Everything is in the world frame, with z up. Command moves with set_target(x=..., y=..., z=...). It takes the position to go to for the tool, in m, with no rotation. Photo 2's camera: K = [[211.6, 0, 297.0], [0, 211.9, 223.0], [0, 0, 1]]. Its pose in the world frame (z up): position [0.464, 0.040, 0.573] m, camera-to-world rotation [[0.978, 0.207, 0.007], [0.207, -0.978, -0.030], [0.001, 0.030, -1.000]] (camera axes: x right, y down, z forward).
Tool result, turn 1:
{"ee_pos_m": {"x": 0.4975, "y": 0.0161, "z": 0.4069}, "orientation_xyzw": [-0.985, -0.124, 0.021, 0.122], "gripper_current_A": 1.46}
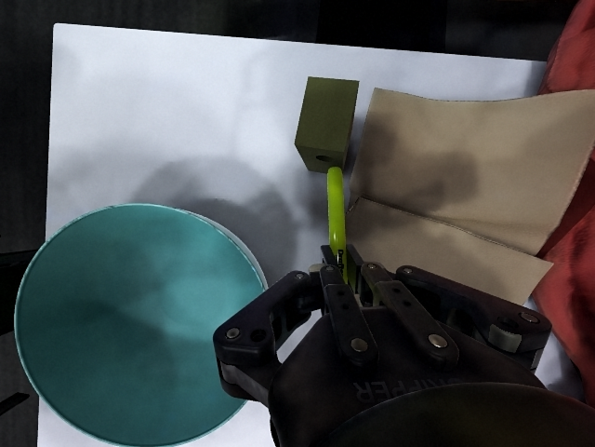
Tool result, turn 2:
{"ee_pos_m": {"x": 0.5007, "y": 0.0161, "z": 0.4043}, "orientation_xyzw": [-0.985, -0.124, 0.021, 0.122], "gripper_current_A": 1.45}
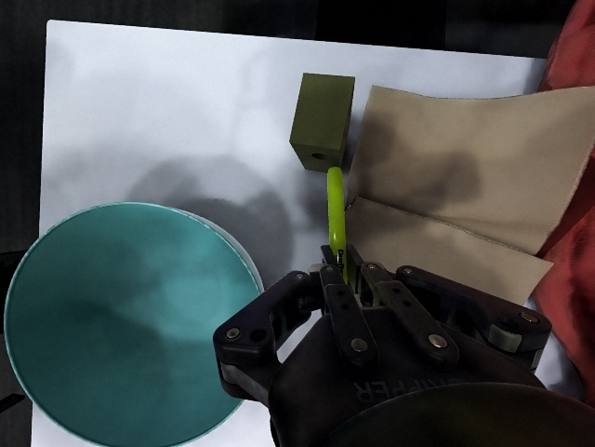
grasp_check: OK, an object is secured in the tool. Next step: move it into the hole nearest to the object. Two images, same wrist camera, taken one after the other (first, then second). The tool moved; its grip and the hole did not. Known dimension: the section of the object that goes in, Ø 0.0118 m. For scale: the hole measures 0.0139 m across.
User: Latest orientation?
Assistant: [-0.985, -0.124, 0.021, 0.122]

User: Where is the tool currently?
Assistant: {"x": 0.5007, "y": 0.0161, "z": 0.4043}

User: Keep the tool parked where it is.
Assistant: set_target(x=0.5007, y=0.0161, z=0.4043)

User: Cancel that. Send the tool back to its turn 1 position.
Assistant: set_target(x=0.4975, y=0.0161, z=0.4069)
